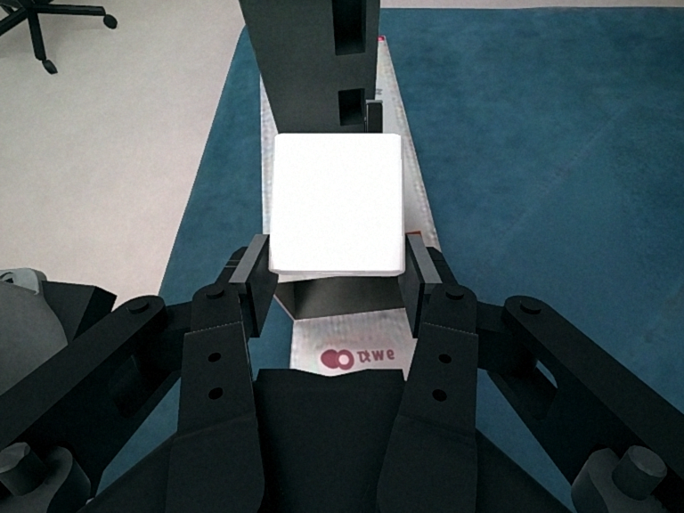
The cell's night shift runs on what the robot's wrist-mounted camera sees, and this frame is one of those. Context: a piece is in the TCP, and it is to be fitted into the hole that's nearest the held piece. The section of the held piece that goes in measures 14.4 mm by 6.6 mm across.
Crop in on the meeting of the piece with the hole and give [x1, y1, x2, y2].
[300, 70, 490, 260]
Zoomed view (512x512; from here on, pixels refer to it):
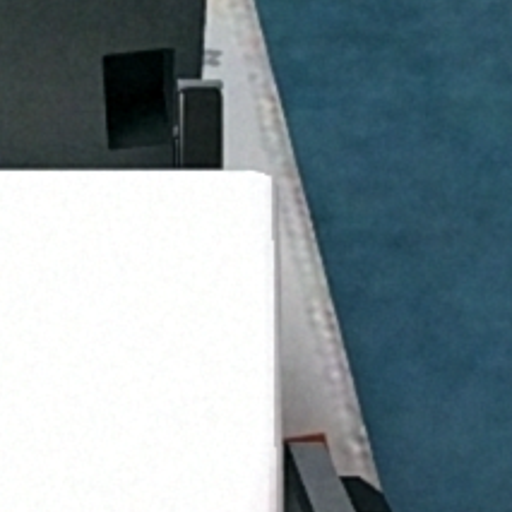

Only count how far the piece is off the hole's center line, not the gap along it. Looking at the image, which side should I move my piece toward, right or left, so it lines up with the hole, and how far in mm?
Left, 9 mm

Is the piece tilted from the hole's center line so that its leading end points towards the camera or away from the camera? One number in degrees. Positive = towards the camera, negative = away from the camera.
16

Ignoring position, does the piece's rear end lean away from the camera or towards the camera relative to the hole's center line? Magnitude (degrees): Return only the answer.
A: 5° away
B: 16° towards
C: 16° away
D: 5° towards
C

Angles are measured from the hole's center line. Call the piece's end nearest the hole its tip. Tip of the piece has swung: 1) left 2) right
2

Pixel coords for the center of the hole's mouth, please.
(139, 101)

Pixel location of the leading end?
(197, 105)

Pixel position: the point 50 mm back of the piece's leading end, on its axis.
(197, 422)

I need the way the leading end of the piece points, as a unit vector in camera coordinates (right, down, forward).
[0.01, -0.99, 0.12]

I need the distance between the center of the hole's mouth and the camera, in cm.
15.5 cm

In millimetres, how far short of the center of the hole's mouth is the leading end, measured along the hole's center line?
3 mm

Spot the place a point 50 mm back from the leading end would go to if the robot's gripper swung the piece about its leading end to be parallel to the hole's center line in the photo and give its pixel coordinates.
(249, 381)

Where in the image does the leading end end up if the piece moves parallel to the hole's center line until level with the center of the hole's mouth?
(194, 89)

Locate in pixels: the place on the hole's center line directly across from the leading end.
(141, 117)

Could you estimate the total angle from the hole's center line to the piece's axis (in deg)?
18°
